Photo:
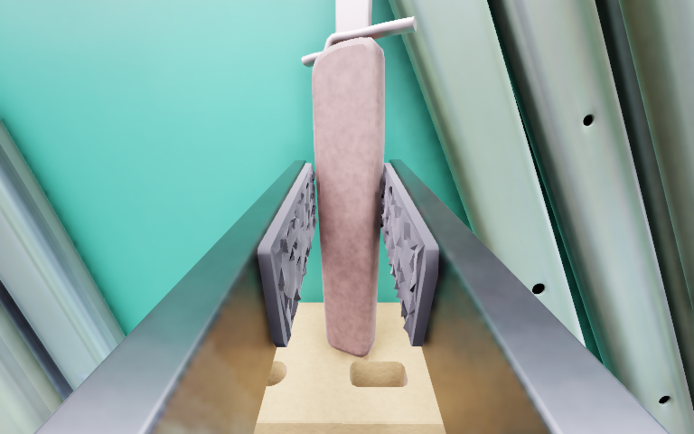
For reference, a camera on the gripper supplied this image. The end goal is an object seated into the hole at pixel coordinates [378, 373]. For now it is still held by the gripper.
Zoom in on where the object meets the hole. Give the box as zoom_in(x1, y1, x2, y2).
zoom_in(260, 144, 550, 434)
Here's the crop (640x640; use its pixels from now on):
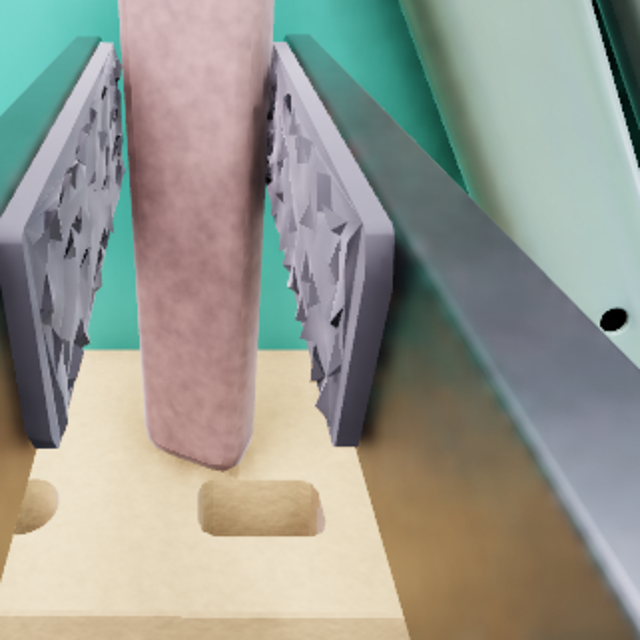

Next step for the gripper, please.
Twist the object 25° anticlockwise, as seen from its tail end. Shift the object 10.1 mm to the right and 11.4 mm nearer to the camera. Then guide it straight in.

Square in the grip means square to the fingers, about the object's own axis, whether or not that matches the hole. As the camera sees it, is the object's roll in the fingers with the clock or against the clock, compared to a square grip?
with the clock

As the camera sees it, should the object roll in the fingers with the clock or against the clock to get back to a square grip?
against the clock
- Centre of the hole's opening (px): [259, 506]
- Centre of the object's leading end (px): [199, 448]
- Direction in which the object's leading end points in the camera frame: [0.01, 0.97, 0.25]
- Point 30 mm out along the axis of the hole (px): [264, 334]
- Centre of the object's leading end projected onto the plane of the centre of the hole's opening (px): [199, 450]
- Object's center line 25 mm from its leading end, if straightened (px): [198, 321]
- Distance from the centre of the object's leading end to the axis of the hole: 15.2 mm
